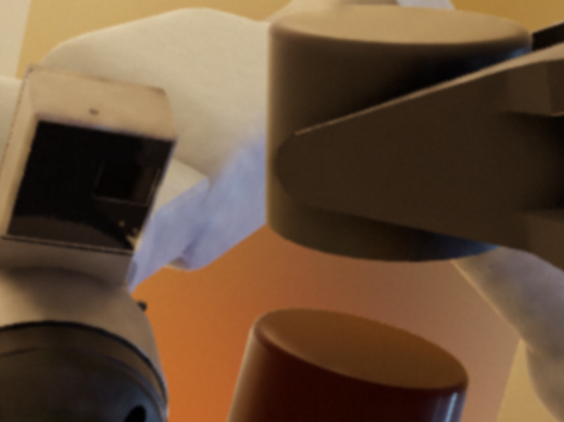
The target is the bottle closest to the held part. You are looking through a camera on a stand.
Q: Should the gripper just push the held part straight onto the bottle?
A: Not yet. Tilt the held part's rear end 11.4° right and 8.6° to the far side, pivoting on its leading end. Shift the held part 0.6 mm right. Then guide it straight on.

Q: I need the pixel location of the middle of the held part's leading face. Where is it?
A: (390, 217)

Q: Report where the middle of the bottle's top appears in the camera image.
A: (362, 345)

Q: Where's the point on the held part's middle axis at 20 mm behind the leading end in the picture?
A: (398, 56)

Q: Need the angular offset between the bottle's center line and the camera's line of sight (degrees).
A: 73.4°

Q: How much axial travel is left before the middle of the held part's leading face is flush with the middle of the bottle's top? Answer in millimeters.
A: 16.6 mm

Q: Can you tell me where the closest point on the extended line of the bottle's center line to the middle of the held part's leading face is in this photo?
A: (395, 218)

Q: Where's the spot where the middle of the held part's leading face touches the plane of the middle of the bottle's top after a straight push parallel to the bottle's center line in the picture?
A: (358, 343)
